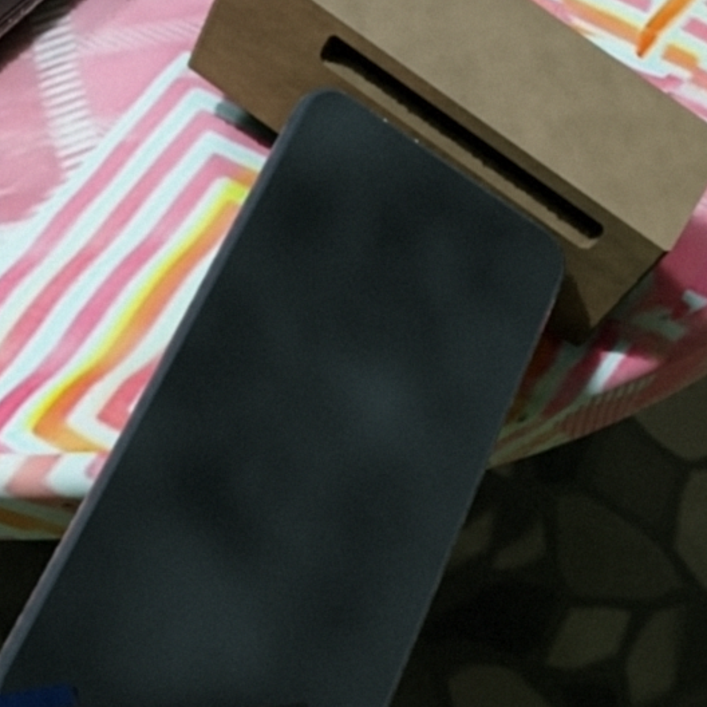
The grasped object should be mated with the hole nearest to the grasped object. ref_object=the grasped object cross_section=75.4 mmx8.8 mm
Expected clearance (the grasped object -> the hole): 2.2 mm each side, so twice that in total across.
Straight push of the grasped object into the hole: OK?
Not yet. Tilt the grasped object's tail end 9° left, pivoting on its leading end. Roll it 11° counterclockwise, as seen from its tail end. Then guide it straight in.
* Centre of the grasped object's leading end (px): (442, 165)
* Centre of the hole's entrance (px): (458, 141)
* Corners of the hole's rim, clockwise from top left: (330, 31), (608, 228), (587, 252), (316, 59)
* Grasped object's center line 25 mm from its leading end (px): (402, 249)
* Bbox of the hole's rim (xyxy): [316, 31, 608, 252]
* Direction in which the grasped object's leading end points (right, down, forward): [0.40, -0.68, 0.61]
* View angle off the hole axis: 56°
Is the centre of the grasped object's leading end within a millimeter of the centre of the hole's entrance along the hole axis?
No
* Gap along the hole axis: 8.3 mm
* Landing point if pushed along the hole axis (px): (459, 142)
